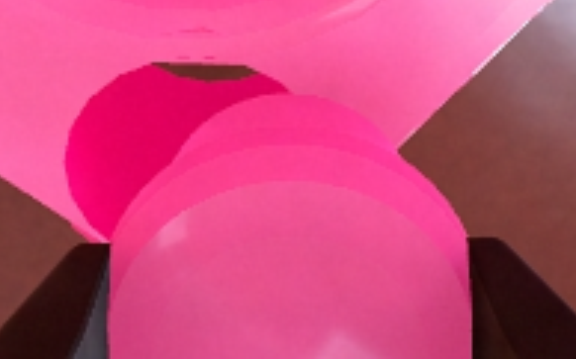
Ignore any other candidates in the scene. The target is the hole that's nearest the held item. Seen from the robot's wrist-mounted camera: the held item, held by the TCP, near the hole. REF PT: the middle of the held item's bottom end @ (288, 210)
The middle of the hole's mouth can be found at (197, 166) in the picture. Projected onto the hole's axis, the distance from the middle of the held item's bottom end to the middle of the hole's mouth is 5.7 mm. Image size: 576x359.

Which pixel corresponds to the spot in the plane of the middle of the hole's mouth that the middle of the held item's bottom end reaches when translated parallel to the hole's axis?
(287, 169)

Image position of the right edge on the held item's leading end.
(414, 214)

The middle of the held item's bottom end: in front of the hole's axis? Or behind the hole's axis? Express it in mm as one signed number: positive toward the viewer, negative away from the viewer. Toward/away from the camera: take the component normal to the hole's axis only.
0.0

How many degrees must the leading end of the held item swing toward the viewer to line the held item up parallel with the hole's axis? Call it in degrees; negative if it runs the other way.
9.5

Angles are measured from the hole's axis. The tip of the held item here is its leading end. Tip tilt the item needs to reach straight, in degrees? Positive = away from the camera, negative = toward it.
-9.5°
